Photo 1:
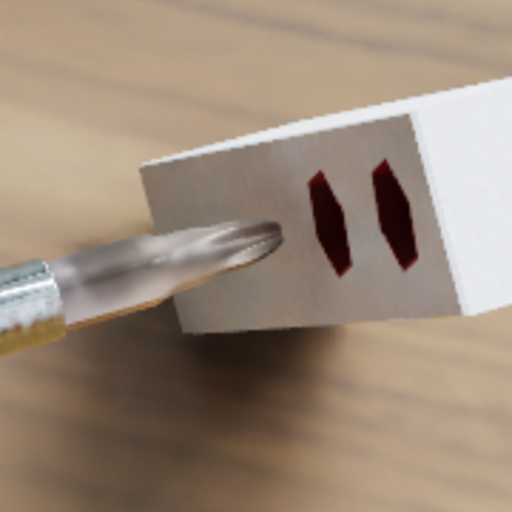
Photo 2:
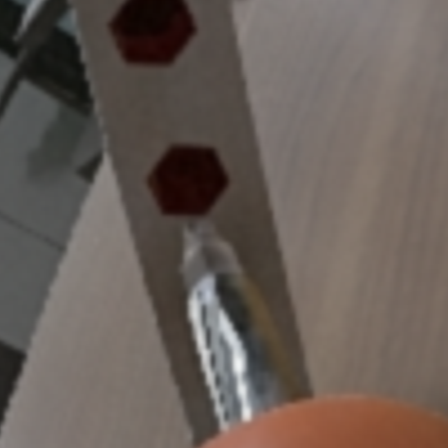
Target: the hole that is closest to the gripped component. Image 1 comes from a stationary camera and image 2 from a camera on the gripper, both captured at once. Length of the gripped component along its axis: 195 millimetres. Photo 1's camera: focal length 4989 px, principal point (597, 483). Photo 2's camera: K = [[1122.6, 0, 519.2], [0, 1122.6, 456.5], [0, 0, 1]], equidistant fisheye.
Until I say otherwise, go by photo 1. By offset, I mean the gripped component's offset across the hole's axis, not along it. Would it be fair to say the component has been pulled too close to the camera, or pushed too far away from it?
pushed
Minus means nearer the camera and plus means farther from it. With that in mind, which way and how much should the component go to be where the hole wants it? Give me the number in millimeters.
-5.4 mm
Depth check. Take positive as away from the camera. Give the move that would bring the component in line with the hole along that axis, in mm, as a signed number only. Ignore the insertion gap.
-5.4
